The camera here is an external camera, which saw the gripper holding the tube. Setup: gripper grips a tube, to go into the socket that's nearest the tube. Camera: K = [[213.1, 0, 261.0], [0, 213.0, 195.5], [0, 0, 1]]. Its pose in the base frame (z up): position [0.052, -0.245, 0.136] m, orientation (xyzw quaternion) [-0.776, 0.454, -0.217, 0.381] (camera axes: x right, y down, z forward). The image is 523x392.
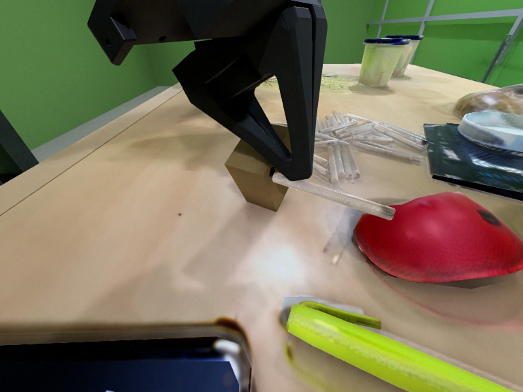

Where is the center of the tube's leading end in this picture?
(274, 176)

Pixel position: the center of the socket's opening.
(272, 172)

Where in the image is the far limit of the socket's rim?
(274, 173)

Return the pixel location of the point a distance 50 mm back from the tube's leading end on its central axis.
(351, 201)

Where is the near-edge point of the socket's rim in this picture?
(269, 172)

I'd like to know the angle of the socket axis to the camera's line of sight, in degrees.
68°

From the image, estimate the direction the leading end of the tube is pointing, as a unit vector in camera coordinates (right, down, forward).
[-0.87, -0.32, 0.38]

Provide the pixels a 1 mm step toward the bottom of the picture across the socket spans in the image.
1.5

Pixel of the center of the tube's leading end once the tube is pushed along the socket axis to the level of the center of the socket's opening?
(270, 175)

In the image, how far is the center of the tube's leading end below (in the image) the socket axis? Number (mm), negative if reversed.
2

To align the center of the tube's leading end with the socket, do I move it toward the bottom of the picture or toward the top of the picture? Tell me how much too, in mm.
Up, 2 mm

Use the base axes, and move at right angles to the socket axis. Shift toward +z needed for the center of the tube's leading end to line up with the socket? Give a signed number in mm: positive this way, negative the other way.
1

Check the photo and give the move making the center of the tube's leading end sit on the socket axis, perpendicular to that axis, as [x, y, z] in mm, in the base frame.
[2.4, 0.0, 1.0]

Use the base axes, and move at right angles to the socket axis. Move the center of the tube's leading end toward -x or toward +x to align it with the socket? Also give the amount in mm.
+x, 2 mm

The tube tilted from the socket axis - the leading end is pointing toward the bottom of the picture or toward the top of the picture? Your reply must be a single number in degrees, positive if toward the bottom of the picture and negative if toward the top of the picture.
-1

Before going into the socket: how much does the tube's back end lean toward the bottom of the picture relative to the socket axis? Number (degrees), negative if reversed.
1

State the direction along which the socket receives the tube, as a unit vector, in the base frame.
[0.00, 1.00, 0.00]
